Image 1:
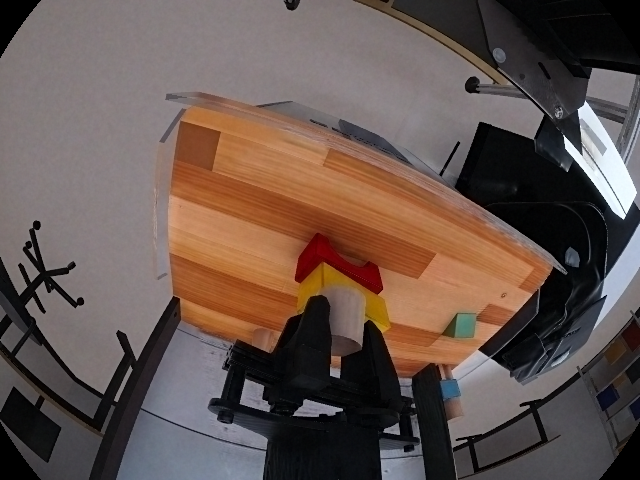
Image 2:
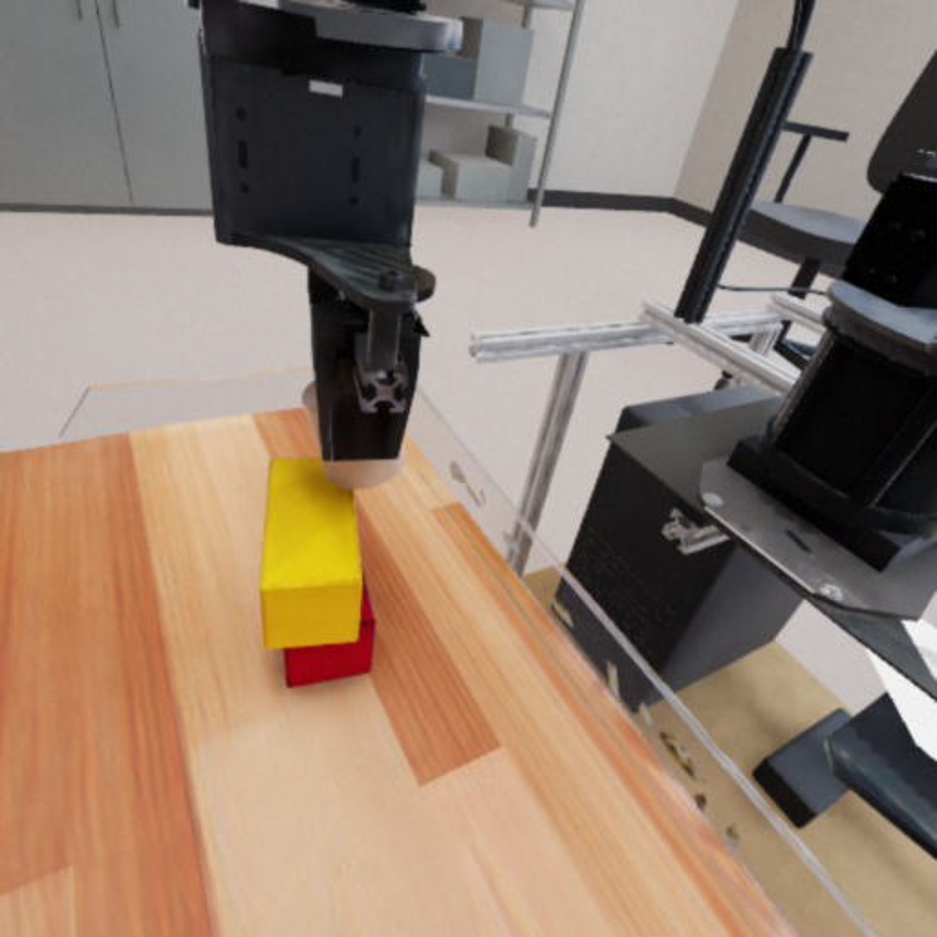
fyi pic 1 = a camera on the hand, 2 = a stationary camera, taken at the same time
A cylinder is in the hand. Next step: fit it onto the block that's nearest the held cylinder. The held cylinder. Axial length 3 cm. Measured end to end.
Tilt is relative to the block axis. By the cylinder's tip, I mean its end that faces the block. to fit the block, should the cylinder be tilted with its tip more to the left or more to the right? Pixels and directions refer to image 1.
left
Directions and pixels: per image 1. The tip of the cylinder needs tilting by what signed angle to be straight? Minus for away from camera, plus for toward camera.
-10°
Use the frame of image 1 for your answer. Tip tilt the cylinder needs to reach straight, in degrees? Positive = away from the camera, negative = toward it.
+10°
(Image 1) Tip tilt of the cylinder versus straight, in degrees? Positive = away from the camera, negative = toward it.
-10°
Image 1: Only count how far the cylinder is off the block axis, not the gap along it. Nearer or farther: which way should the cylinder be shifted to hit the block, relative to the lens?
Farther
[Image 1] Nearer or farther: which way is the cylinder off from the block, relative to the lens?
Nearer
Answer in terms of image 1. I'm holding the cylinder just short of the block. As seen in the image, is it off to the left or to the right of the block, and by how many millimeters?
To the left, 2 mm
